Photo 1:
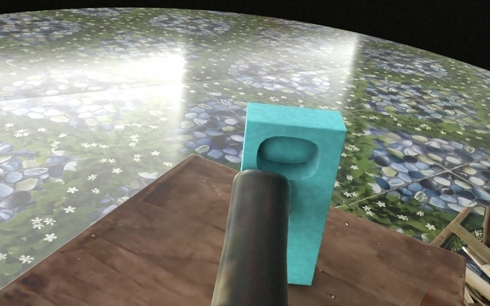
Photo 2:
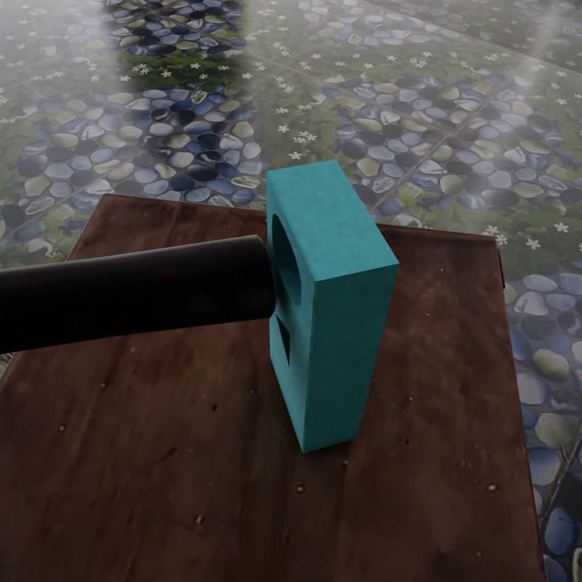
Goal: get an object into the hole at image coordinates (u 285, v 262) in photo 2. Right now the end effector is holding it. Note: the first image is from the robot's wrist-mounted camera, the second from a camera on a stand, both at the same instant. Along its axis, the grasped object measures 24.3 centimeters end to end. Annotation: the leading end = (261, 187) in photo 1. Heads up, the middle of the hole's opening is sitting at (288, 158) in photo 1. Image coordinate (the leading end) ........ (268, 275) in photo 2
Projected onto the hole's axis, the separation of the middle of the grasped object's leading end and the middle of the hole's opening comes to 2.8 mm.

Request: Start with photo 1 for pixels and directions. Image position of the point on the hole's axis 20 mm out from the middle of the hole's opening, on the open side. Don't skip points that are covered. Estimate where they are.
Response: (290, 180)
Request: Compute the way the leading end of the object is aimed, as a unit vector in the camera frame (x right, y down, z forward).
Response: [0.08, -0.43, 0.90]
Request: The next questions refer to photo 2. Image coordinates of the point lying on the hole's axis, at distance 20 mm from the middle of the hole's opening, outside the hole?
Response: (221, 275)
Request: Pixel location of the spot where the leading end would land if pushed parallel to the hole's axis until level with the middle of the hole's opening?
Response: (275, 273)
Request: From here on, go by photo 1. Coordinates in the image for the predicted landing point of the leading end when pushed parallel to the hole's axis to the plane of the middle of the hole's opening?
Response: (261, 184)
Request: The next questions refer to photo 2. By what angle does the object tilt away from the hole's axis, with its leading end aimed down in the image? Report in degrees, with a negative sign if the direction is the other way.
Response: 4
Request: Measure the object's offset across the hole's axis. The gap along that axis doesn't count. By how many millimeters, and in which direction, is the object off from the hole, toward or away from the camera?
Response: 19.8 mm away from the camera
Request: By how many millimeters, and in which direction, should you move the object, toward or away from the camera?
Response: 19.8 mm toward the camera
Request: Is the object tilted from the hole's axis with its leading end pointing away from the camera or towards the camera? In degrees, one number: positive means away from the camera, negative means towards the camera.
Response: 0
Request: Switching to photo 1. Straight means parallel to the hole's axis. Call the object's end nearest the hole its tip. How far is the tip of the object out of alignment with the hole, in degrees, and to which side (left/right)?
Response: 3 degrees, right
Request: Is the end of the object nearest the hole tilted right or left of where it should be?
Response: right
